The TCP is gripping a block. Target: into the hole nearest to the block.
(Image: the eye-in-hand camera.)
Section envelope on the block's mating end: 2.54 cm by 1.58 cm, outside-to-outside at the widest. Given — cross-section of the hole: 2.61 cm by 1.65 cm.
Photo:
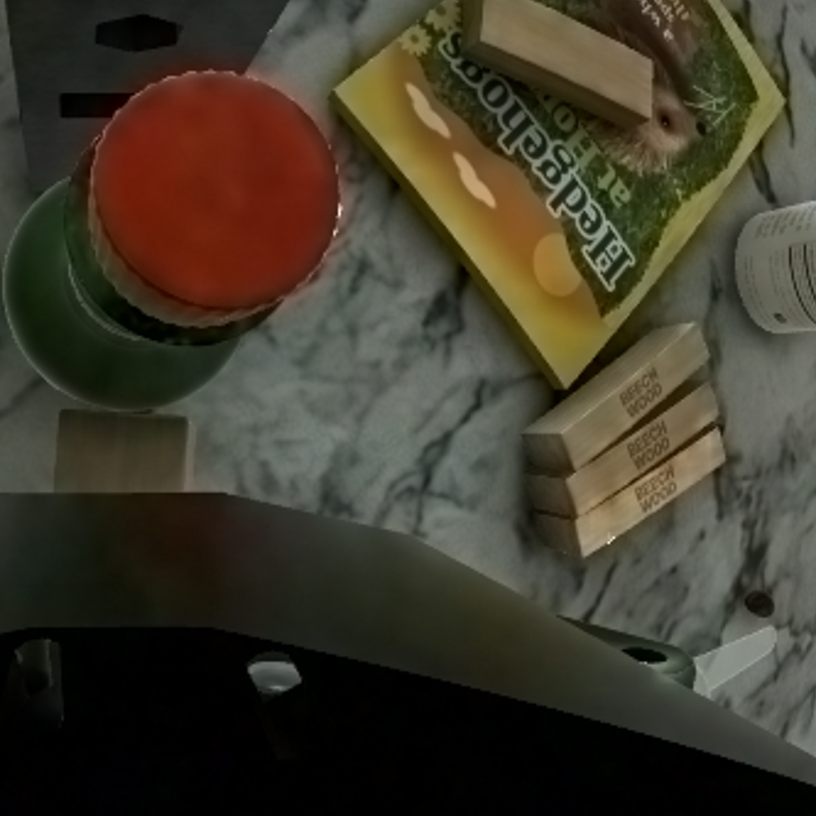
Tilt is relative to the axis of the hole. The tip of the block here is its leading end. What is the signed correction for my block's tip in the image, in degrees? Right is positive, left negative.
-6.1°
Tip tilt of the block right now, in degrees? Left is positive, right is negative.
-6.1°
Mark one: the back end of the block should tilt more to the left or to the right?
right
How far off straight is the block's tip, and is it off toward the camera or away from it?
10.5°, away from the camera
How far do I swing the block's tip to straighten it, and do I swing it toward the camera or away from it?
10.5°, toward the camera
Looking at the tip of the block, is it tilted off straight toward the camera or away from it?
Away
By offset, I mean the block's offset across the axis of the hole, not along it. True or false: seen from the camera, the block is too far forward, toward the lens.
True
